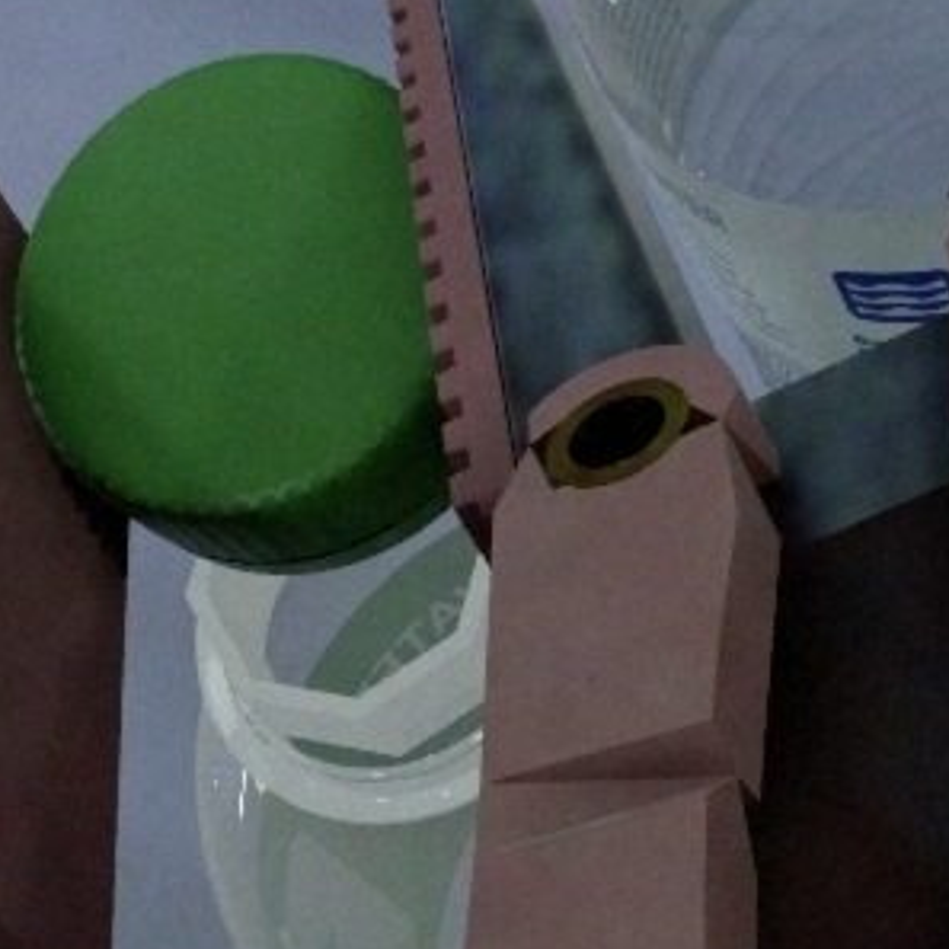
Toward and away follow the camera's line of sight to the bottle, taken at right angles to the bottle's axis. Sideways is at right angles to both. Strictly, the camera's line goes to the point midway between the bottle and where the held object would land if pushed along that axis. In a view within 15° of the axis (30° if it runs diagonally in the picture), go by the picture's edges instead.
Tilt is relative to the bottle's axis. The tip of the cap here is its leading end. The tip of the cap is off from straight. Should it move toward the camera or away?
toward
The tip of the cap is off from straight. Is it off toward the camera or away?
away
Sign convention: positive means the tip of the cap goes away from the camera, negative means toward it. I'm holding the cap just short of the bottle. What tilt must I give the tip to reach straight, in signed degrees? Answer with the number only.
-6
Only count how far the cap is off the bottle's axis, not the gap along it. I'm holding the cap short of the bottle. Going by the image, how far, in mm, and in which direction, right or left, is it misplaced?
8 mm, right
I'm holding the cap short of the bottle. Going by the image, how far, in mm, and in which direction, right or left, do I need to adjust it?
8 mm, left
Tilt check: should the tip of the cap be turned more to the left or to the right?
left
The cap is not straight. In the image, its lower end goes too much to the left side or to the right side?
right
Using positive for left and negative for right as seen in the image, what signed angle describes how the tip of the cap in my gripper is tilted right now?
-5°
